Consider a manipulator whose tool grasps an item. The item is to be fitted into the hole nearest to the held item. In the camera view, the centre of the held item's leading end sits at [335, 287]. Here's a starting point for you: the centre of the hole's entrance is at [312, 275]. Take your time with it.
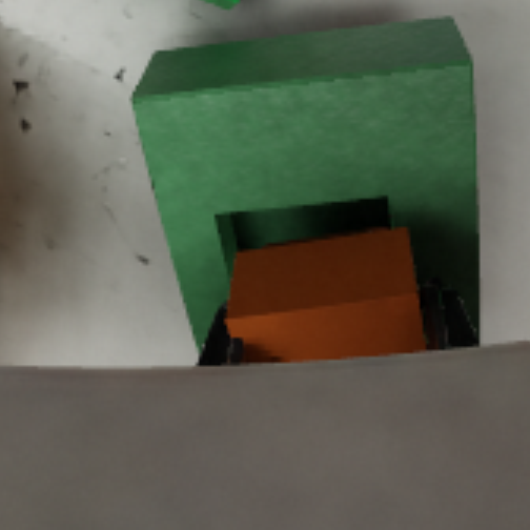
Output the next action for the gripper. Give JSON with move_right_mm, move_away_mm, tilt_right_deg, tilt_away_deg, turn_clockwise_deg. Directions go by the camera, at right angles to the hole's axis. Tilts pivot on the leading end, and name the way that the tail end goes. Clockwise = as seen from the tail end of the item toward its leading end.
{"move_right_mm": -4.5, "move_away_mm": -0.4, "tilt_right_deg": 1, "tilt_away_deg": -1, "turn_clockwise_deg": 4}
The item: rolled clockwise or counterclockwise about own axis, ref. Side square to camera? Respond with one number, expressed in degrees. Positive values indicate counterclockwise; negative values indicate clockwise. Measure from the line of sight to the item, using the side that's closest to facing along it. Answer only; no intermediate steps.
+9
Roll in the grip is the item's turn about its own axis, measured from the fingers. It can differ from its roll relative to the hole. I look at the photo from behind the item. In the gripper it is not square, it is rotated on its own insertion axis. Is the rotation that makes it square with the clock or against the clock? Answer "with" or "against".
with
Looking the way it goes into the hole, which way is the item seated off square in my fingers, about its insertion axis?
Counterclockwise
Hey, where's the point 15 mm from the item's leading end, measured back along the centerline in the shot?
[336, 339]
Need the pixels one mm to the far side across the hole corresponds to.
3.9
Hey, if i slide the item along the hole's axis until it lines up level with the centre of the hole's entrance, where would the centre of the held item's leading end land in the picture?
[335, 276]
